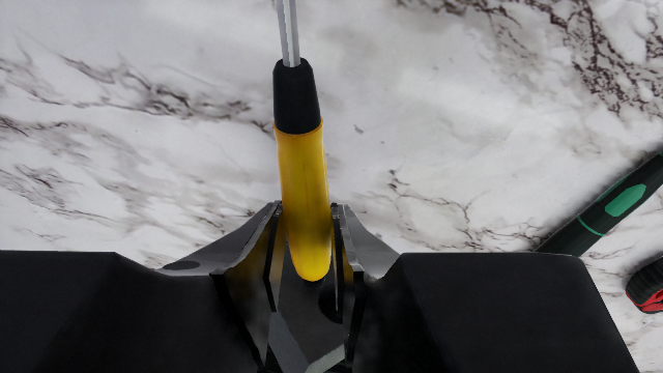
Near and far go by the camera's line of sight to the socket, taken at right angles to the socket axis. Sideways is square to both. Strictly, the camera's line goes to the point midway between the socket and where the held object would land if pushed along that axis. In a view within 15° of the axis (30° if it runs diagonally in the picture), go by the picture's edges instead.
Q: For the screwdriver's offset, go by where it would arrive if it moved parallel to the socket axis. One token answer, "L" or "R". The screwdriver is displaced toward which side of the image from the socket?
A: L
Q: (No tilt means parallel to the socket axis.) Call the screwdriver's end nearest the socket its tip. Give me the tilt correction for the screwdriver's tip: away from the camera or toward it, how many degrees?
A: Toward the camera, 9°
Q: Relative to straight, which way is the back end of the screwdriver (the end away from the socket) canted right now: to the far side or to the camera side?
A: Camera side
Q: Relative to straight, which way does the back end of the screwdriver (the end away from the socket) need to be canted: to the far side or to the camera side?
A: Far side
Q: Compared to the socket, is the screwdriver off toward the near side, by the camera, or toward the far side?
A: Toward the far side, 1.6 mm.
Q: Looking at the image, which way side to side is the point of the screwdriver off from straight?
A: Right
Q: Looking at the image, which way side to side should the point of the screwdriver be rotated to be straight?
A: Left
